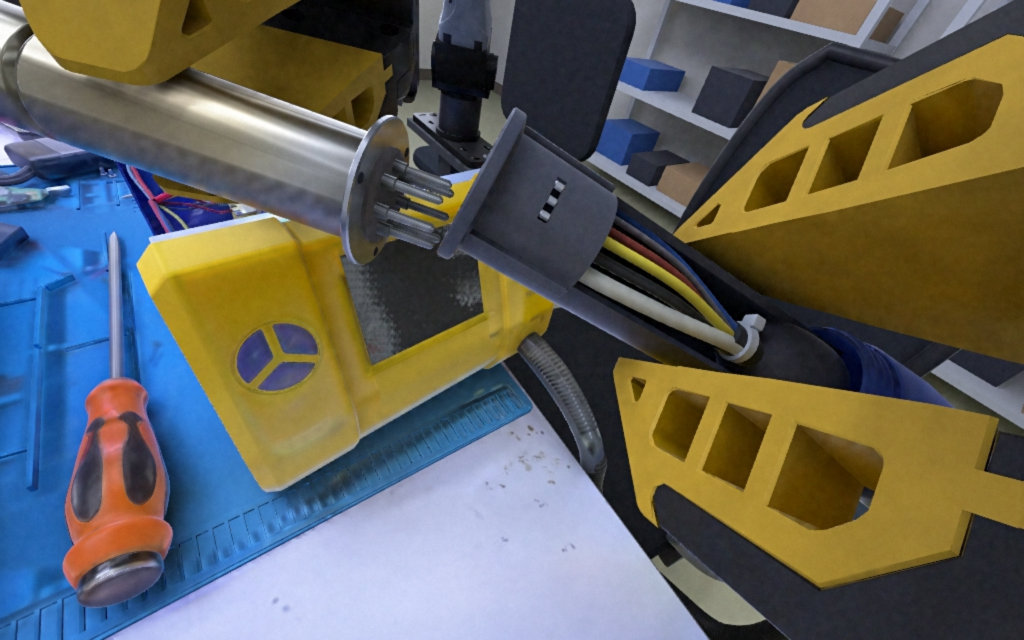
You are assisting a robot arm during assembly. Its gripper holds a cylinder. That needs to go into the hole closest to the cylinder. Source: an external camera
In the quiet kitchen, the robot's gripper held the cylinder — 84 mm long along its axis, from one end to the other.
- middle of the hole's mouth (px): (473, 183)
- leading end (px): (443, 216)
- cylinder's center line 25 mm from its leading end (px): (320, 173)
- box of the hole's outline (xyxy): [447, 130, 501, 233]
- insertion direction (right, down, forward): [0.86, 0.45, 0.24]
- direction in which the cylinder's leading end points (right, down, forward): [0.95, 0.32, 0.06]
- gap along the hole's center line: 2.0 mm
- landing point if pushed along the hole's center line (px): (453, 222)

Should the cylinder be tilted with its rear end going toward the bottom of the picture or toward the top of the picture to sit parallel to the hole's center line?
up

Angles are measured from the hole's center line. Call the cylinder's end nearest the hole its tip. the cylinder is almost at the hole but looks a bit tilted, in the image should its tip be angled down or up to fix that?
its tip should be angled down.

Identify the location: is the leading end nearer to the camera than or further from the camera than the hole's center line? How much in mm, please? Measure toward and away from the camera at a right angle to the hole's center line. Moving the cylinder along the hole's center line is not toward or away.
Can't tell exactly from this view: somewhere between 10.0 mm nearer and 5.0 mm further. I'd look again from closer, or from another side.

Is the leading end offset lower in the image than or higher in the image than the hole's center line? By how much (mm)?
8.4 mm lower

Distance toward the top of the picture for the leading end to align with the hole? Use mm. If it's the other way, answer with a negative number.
8.4

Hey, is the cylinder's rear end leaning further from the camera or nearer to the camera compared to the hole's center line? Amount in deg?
8° further

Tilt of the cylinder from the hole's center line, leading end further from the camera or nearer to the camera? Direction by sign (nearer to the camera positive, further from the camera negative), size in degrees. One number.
8
